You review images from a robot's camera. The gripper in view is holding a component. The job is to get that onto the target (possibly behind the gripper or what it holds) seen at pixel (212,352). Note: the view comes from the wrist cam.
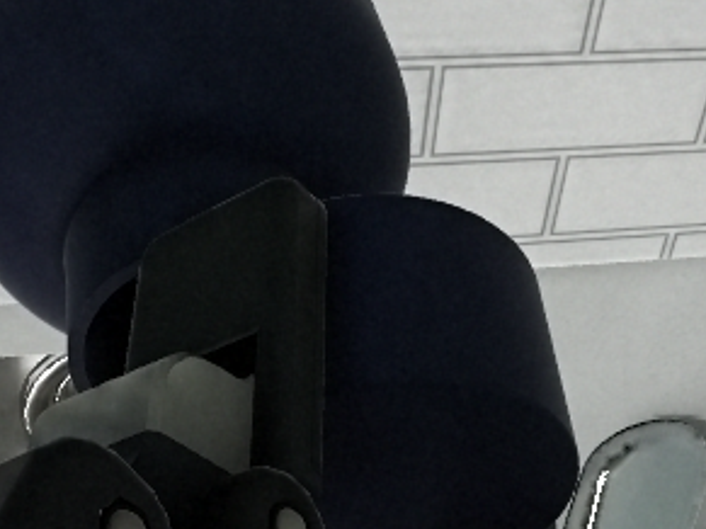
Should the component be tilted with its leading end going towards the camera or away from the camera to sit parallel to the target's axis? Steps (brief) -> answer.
If it were straight, the component would be seen about 43° from end-on
It's seen about 50° from end-on
Its rear end leans 50 - 43 = 7° away from the camera, so its leading end points towards the camera
=> away

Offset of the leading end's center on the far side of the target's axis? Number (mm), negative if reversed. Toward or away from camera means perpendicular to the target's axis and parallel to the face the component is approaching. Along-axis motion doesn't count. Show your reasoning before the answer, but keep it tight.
Leading end at (365, 316), target at (212, 352)
Gap along the axis ≈ 8.1 mm
Pushed straight on, it lands at (353, 274)
Its miss has a component of 46.9 px towards the camera
Scale that way ≈ 5.76 px/mm
Offset = 46.9 / 5.76 = 8.1 mm
=> -8.1

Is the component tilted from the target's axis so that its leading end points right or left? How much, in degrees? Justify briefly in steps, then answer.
Leading end at (365, 316)
20 mm back along its center line: (382, 452)
If it were straight, that would be at (400, 436)
The difference has a component of 20.4 px left
At about 9.0 px/mm, that's 20.4 / 9.0 = 2.3 mm
Its rear end leans asin(2.3 / 20) = 7° that way, so its leading end points right
=> right, 7°

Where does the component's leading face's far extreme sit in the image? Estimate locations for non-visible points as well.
(381, 416)

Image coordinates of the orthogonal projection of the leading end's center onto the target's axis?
(218, 396)
